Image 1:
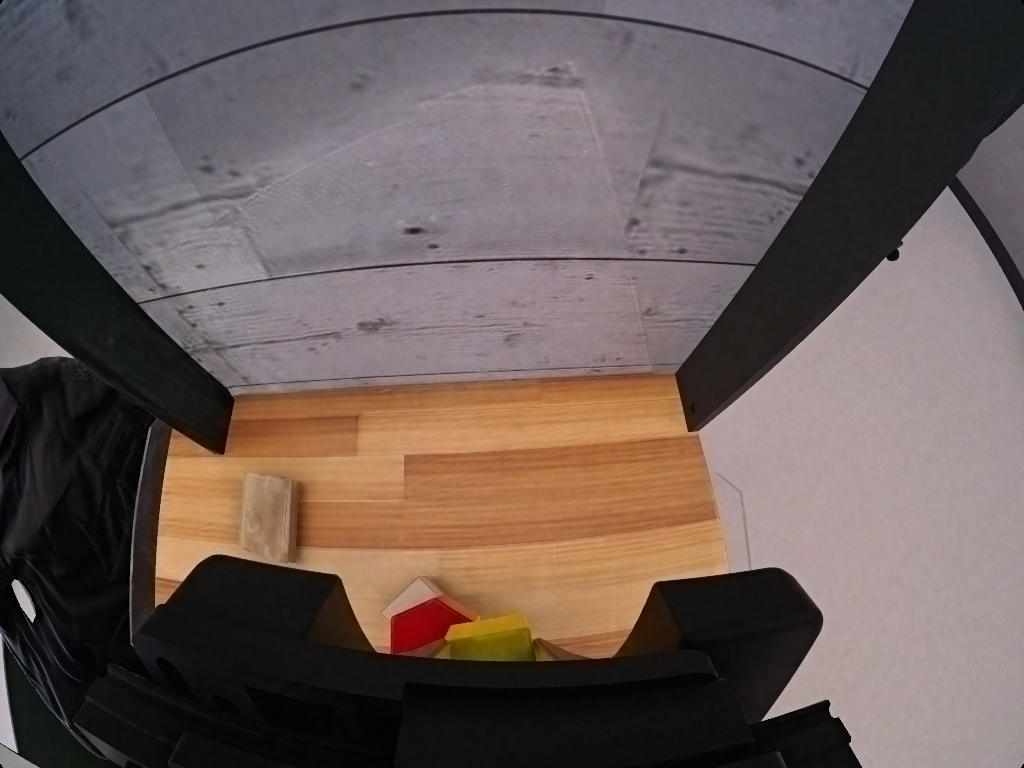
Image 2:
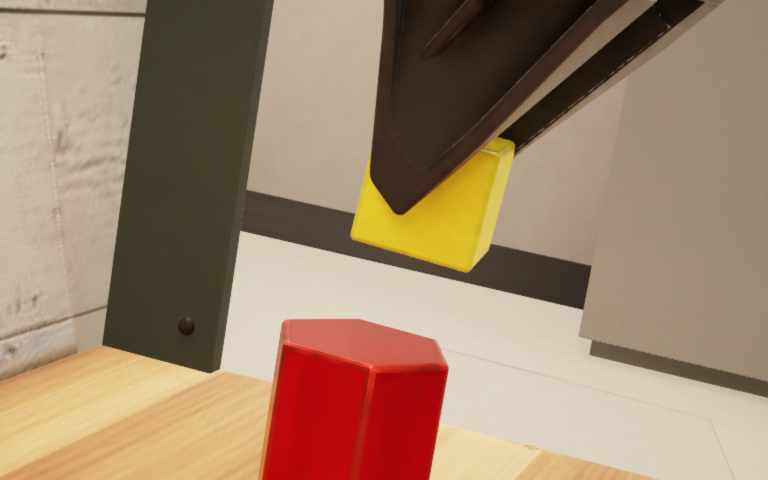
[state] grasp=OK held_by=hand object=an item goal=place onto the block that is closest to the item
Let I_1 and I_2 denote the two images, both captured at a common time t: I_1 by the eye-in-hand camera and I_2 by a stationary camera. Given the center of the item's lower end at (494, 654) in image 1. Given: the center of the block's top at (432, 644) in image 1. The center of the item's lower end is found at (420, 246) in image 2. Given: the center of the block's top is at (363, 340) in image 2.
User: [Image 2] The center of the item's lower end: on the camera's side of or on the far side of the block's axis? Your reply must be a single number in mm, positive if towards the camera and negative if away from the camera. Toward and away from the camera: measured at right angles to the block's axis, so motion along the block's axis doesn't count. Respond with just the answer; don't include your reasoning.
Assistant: -24.5
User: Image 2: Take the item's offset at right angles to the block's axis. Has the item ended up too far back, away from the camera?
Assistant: Yes
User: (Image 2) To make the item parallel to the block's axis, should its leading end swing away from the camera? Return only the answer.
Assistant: no
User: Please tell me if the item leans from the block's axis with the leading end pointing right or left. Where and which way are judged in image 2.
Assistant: left
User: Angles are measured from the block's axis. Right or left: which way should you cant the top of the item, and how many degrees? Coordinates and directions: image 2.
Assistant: Left, 4.6 degrees
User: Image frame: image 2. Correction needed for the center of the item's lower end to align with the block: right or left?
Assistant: left
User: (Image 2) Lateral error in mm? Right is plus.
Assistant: 9.5 mm
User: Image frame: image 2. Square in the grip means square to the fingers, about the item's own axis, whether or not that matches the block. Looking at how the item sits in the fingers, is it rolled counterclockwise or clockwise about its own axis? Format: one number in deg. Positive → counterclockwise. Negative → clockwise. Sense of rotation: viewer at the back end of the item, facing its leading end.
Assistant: +12.1
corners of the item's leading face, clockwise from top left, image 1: (449, 624), (523, 612), (538, 680), (465, 693)
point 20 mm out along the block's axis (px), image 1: (425, 652)
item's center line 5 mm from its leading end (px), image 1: (494, 657)
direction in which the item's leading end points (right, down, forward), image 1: [-0.04, 0.34, 0.94]
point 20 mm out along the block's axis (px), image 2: (377, 255)
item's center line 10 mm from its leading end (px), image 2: (430, 207)
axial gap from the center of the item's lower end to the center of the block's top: 19.0 mm
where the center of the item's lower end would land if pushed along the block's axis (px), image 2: (407, 322)
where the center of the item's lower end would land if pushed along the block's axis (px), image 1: (494, 646)
